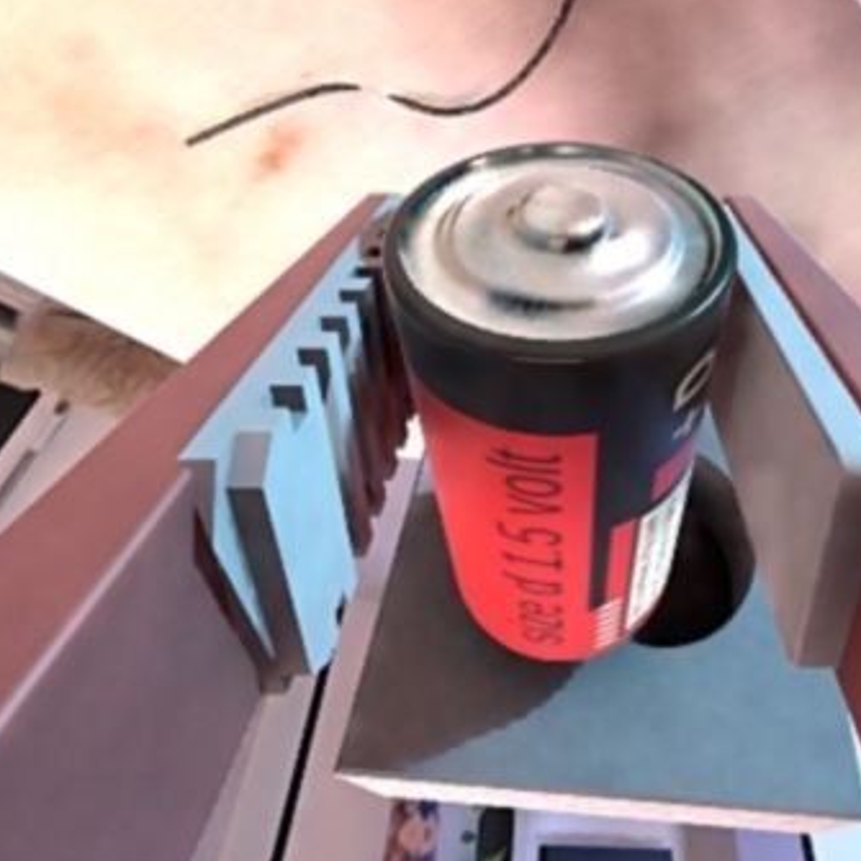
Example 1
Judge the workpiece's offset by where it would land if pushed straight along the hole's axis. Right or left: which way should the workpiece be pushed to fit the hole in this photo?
It should be pushed to the right.
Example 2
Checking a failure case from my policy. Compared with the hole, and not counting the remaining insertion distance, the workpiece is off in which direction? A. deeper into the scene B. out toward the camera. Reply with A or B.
B
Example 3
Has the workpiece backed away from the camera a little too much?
No
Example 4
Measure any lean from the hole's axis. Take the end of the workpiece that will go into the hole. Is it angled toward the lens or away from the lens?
Toward the lens
